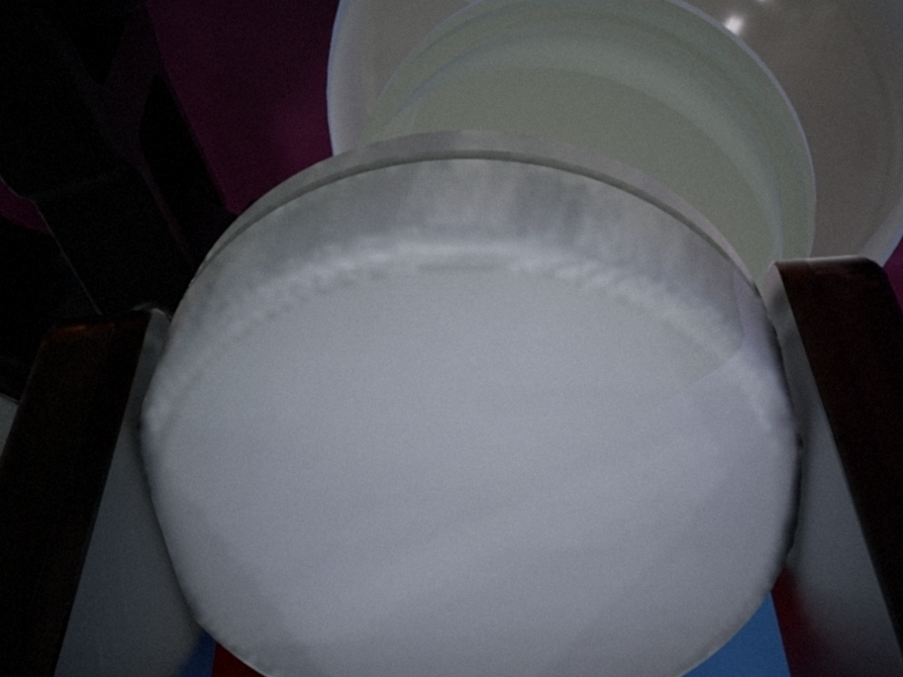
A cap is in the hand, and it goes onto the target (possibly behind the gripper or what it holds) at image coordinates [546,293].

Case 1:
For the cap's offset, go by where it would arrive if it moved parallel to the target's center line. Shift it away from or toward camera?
Toward
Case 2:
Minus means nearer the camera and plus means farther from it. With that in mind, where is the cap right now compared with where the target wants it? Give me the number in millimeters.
+0.6 mm
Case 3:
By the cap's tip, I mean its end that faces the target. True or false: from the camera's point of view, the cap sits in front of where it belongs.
False
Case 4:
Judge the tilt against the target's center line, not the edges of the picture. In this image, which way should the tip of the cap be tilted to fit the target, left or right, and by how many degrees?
Right, 13 degrees
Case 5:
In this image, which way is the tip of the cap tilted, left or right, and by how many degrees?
Left, 13 degrees
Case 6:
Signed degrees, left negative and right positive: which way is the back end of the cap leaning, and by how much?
+13°
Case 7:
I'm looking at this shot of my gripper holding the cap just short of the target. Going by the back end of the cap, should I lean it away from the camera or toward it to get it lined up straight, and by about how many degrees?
Toward the camera, 3°
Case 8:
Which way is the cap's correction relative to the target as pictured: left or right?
Right
